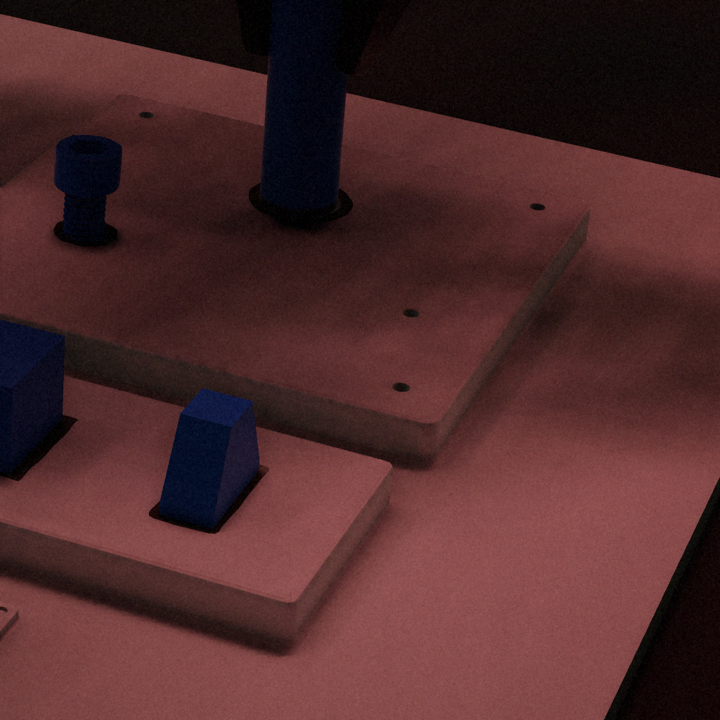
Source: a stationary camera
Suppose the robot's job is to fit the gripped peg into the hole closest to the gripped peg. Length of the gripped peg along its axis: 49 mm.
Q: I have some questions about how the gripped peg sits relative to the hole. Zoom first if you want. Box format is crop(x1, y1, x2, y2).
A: crop(50, 0, 470, 420)
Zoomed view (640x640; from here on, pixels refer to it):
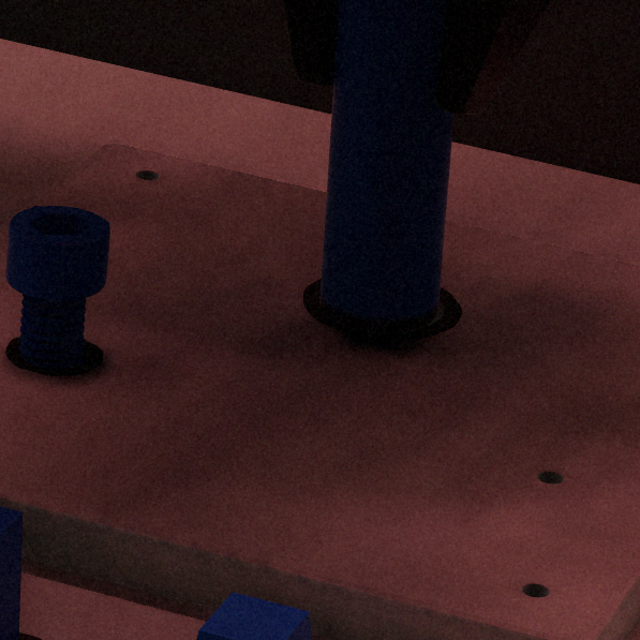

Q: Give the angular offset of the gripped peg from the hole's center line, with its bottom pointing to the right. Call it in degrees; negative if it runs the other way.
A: 1.2
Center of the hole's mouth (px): x=381, y=304
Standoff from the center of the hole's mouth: 2.5 mm

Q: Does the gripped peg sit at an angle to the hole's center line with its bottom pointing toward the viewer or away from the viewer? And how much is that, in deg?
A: 1.0 deg away
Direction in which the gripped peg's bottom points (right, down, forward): [-0.08, 0.87, 0.49]
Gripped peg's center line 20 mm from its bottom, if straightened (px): x=391, y=172
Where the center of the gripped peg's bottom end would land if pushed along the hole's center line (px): x=377, y=325

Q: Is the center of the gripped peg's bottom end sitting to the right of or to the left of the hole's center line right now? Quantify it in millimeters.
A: 0.4 mm left

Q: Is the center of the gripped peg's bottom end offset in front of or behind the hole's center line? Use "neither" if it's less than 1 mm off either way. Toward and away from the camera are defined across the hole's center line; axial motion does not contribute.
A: In front

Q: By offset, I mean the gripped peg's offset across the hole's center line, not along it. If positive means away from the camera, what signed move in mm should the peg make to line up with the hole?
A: +7.1 mm
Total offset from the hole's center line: 7.1 mm
